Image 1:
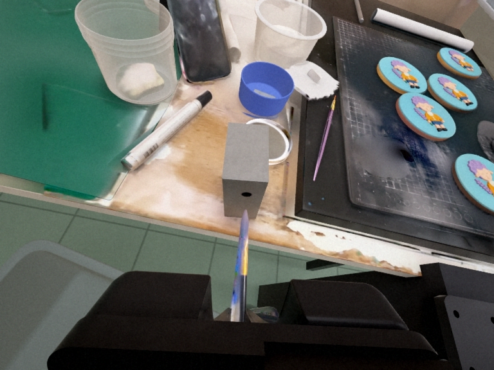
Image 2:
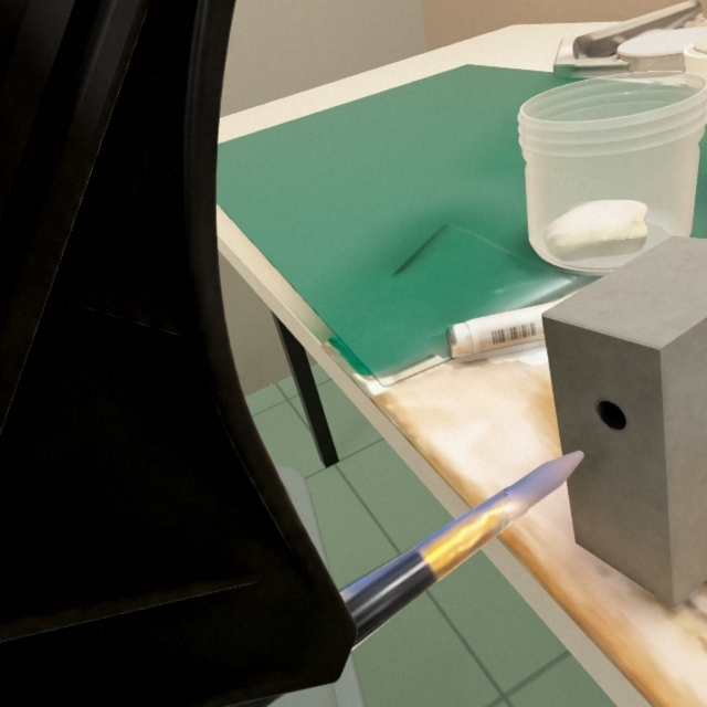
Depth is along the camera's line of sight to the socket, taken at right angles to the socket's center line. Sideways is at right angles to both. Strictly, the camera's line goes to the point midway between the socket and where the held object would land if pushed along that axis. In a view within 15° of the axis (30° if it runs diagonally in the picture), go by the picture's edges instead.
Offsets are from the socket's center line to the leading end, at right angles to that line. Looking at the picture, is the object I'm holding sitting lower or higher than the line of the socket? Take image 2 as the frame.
lower
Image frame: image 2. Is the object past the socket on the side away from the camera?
Yes
